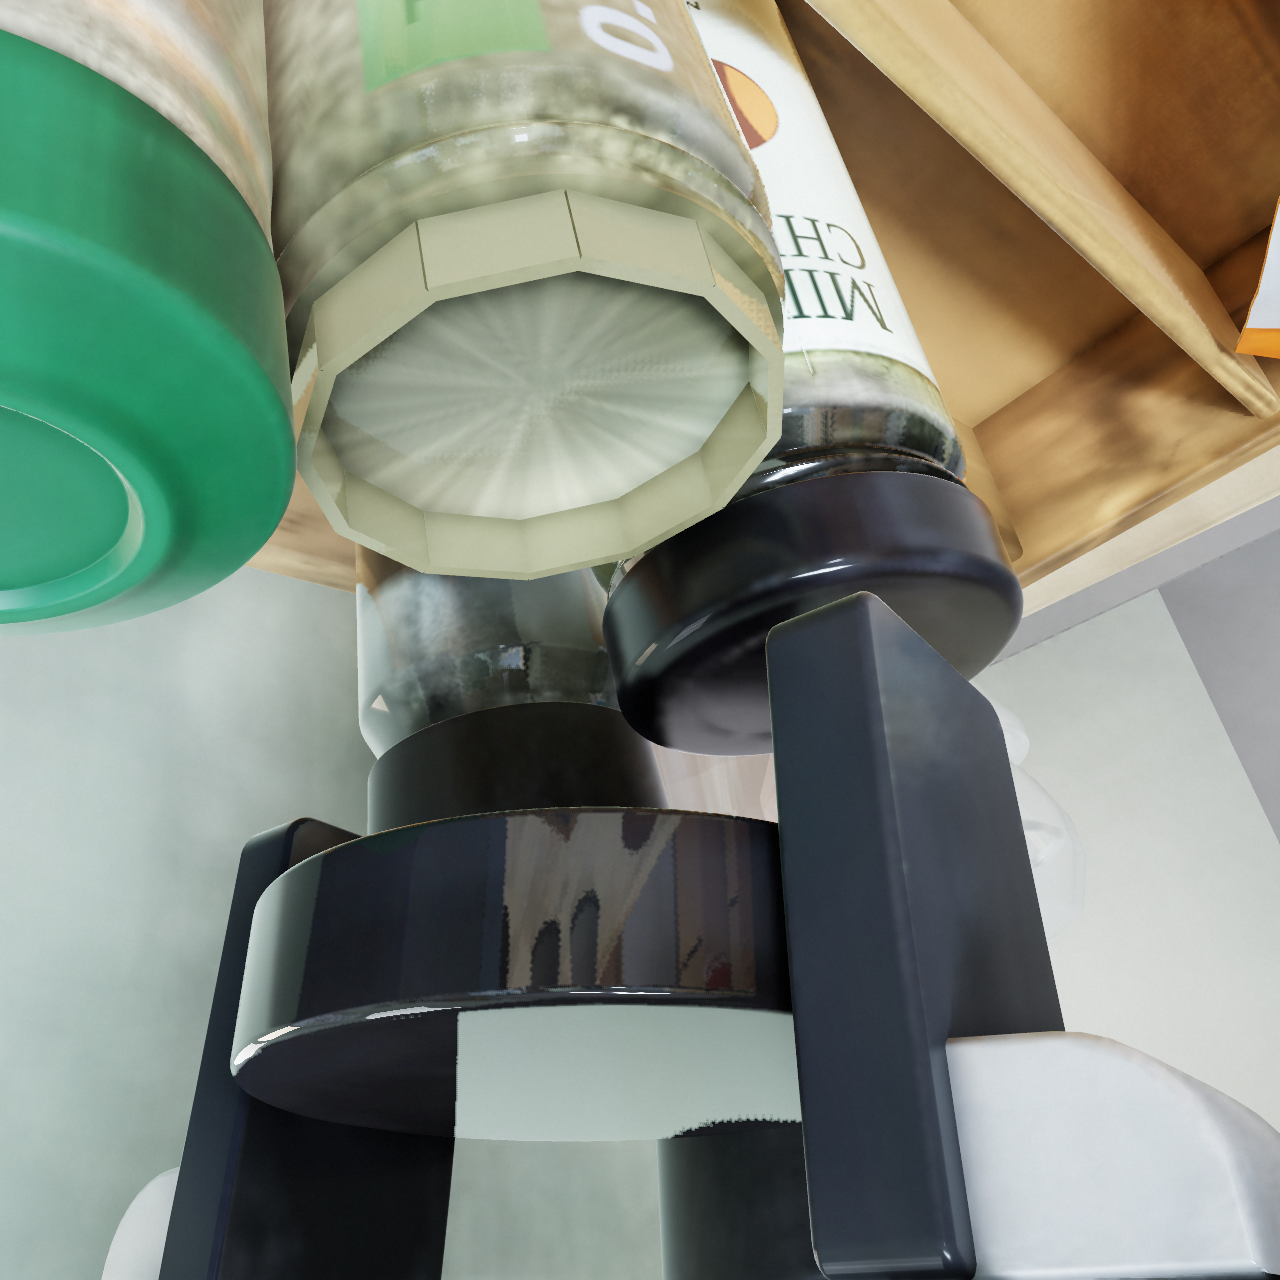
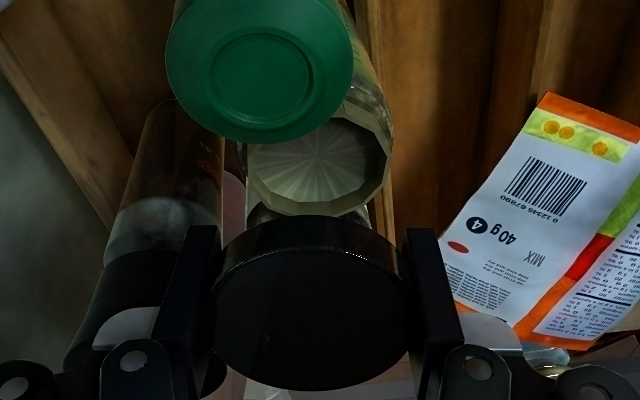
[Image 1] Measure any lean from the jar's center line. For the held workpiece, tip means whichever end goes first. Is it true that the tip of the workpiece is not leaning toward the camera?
Yes

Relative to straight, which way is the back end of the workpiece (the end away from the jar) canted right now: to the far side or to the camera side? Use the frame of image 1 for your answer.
Camera side

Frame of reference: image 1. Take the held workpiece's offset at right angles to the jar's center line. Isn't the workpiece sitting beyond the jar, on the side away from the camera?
Yes

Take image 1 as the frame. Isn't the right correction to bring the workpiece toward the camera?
Yes

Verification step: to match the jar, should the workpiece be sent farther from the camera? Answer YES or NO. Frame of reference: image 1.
NO

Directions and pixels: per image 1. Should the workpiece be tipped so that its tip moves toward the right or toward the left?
Its tip should move toward the left.

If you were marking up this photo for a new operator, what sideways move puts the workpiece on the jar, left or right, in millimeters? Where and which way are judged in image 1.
Right, 4 mm

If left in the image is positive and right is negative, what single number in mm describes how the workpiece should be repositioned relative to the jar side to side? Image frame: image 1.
-4 mm

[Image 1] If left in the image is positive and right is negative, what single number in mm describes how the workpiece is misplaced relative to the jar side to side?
+4 mm
